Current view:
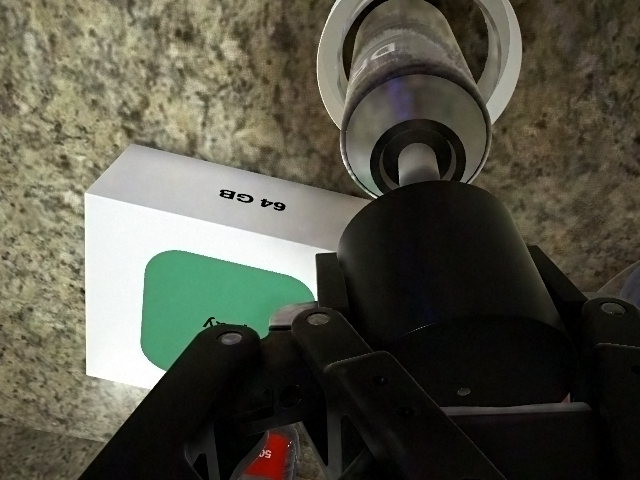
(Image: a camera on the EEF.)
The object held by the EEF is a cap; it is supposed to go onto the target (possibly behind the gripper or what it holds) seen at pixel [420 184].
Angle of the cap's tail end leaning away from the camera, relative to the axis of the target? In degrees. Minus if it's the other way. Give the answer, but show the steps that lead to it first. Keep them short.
If it were straight, the cap would be seen about 34° from end-on
It's seen about 44° from end-on
Its tail end leans 44 - 34 = 10° farther from the camera, so its leading end points closer to the camera
Answer: 10
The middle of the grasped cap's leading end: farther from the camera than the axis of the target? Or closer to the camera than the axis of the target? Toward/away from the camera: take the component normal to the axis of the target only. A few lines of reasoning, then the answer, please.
Leading end at (425, 253), target at (420, 184)
Gap along the axis ≈ 14.4 mm
Pushed straight on, it lands at (422, 227)
Its miss has a component of 43.1 px farther from the camera
Scale that way ≈ 2.9 px/mm
Offset = 43.1 / 2.9 = 14.9 mm
Answer: farther
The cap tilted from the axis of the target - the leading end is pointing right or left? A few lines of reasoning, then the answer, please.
Leading end at (425, 253)
30 mm back along its center line: (448, 334)
If it were straight, that would be at (433, 321)
The difference has a component of 13.1 px right
At about 4.15 px/mm, that's 13.1 / 4.15 = 3.2 mm
Its tail end leans asin(3.2 / 30) = 6° that way, so its leading end points left
Answer: left
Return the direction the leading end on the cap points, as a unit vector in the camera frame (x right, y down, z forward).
[-0.05, -0.66, 0.75]
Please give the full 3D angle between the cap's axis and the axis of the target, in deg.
12 degrees
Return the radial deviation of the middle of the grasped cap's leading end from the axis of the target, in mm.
14.9 mm
